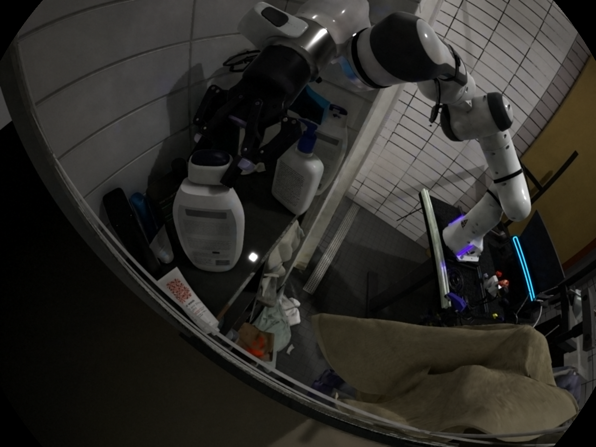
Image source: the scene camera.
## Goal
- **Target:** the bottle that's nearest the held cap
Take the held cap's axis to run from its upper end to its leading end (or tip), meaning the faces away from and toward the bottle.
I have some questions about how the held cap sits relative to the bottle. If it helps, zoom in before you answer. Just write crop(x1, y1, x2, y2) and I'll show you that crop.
crop(140, 120, 260, 240)
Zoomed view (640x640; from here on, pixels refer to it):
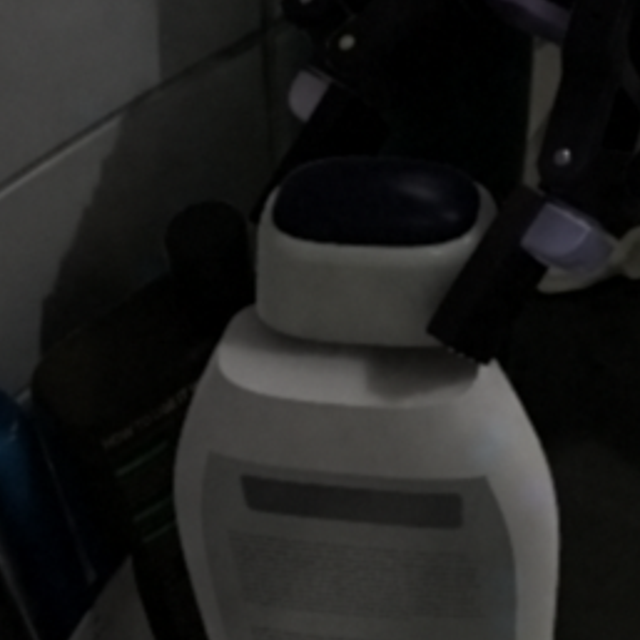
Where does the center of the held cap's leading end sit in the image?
[385, 290]
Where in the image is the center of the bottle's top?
[349, 349]
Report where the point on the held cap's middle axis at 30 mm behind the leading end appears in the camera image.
[373, 192]
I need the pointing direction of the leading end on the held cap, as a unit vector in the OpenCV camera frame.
[-0.19, 0.52, 0.83]
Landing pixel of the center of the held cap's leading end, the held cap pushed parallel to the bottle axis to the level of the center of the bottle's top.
[385, 309]
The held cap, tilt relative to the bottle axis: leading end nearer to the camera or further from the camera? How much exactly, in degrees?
further, 3°
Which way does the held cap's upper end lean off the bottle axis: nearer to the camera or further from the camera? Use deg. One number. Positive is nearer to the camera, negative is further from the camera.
3
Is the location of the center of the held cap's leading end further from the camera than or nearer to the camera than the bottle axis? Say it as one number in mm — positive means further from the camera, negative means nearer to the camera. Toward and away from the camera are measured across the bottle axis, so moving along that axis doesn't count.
12
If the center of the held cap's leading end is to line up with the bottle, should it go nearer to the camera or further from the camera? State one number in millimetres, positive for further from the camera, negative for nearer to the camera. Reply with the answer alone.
-12
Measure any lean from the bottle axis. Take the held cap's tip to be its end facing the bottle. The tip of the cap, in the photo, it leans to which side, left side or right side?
right
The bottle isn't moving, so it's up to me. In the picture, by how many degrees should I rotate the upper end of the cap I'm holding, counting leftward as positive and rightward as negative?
-4°
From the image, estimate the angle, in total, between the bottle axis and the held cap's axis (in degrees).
5°
